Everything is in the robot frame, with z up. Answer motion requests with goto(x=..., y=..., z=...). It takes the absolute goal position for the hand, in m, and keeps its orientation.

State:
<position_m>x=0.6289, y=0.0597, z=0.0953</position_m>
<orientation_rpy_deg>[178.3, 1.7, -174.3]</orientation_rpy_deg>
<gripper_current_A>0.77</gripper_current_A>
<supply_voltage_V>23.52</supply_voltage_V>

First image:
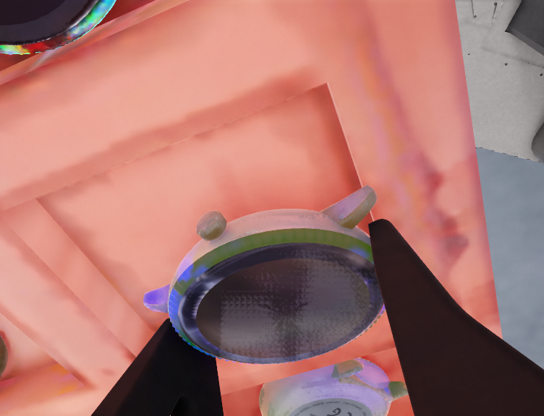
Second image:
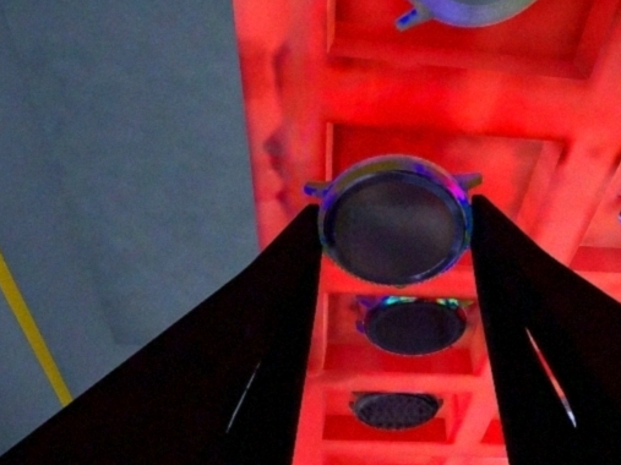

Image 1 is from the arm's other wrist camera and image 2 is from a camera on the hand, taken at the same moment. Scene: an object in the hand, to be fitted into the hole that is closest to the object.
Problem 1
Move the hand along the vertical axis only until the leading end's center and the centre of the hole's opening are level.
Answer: goto(x=0.6289, y=0.0597, z=0.0897)

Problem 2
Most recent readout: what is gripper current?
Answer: 0.77 A
